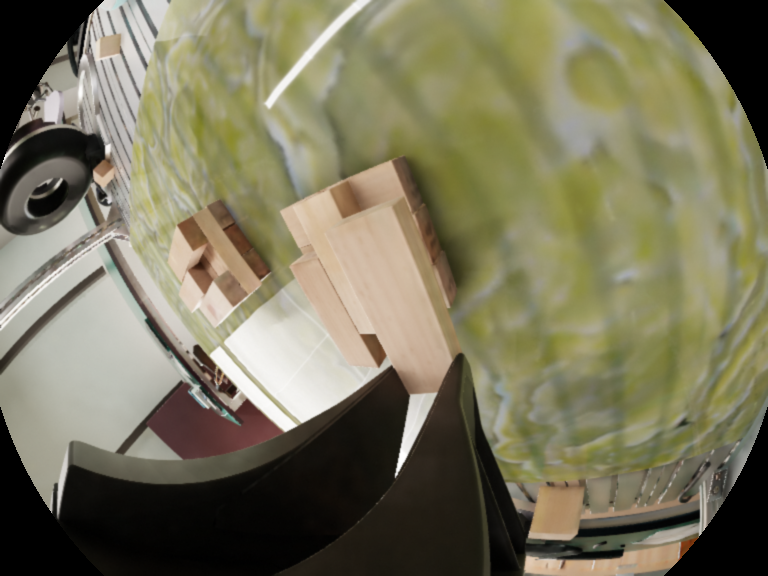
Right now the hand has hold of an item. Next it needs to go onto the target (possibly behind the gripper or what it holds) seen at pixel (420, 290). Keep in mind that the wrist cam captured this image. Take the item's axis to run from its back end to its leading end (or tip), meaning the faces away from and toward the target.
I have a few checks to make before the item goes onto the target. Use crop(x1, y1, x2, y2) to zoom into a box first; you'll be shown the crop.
crop(280, 160, 530, 410)
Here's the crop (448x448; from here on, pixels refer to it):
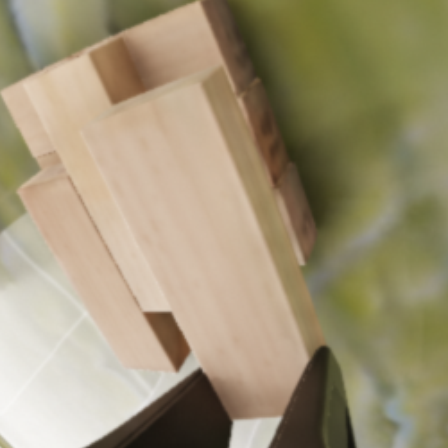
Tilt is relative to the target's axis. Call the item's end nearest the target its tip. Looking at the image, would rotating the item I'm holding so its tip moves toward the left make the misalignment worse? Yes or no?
Yes
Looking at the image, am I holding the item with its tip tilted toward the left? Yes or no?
Yes
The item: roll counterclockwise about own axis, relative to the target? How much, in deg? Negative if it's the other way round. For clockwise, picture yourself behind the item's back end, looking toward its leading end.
2
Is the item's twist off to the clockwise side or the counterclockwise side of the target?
counterclockwise
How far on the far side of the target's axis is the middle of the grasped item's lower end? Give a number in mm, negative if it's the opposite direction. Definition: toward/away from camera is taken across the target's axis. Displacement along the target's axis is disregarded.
-14.7
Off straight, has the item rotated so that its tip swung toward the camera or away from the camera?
Away from the camera
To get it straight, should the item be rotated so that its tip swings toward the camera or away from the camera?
Toward the camera
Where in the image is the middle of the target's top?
[251, 232]
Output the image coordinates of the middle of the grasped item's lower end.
[236, 249]
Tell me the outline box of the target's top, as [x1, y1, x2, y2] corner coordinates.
[195, 186, 307, 271]
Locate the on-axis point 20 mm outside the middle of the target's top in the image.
[224, 279]
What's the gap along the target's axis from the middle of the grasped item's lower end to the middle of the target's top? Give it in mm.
24.7 mm
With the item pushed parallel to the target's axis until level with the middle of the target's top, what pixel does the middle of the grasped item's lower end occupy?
[270, 191]
